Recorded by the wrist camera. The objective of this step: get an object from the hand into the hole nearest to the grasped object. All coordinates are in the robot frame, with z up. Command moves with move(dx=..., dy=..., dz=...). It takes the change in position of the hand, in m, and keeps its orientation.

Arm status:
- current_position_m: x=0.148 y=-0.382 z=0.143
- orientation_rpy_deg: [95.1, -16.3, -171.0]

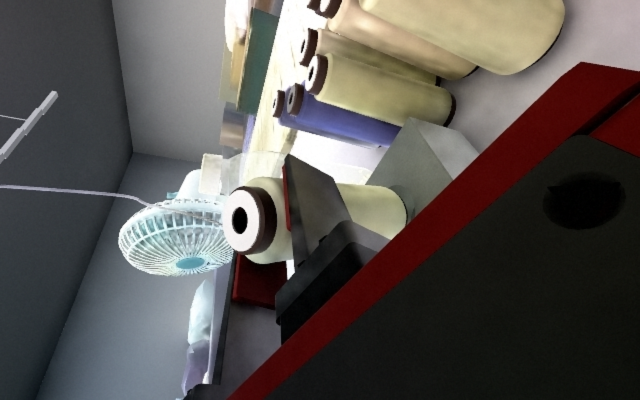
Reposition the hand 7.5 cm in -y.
move(dx=0.000, dy=-0.075, dz=0.000)
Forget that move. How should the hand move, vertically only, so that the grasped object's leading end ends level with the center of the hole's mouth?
move(dx=0.000, dy=0.000, dz=-0.010)
